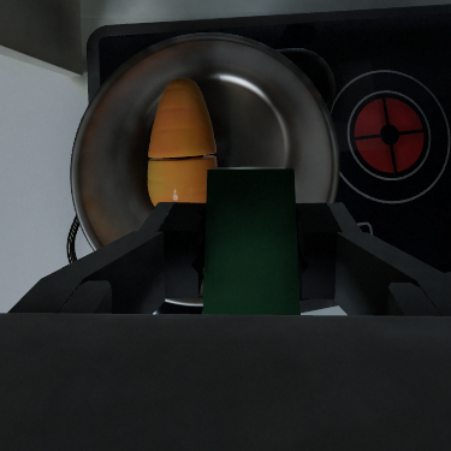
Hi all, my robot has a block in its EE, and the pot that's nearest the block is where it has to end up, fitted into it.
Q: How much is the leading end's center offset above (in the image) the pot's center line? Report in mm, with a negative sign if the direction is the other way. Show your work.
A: Leading end at (243, 216), pot at (212, 160)
Gap along the axis ≈ 12.4 mm
Pushed straight in, it lands at (241, 207)
Its miss has a component of 47.8 px toward the bottom of the picture
Scale that way ≈ 2.3 px/mm
Offset = 47.8 / 2.3 = 20.8 mm
=> -20.8
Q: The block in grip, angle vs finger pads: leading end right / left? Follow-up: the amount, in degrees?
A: Left, 5°
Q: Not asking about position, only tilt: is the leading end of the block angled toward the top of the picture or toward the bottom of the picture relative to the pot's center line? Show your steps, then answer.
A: Leading end at (243, 216)
30 mm back along its center line: (249, 235)
If it were straight, that would be at (252, 248)
The difference has a component of 12.9 px toward the top of the picture
At about 3.55 px/mm, that's 12.9 / 3.55 = 3.6 mm
Its rear end leans asin(3.6 / 30) = 7° that way, so its leading end points toward the bottom of the picture
=> Down
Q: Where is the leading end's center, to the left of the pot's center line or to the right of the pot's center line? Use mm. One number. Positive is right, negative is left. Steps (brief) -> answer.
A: Leading end at (243, 216), pot at (212, 160)
Gap along the axis ≈ 12.4 mm
Pushed straight in, it lands at (241, 207)
Its miss has a component of 29.9 px right
Scale that way ≈ 2.23 px/mm
Offset = 29.9 / 2.23 = 13.4 mm
=> 13.4
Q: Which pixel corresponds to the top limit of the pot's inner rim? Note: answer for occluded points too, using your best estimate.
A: (214, 37)
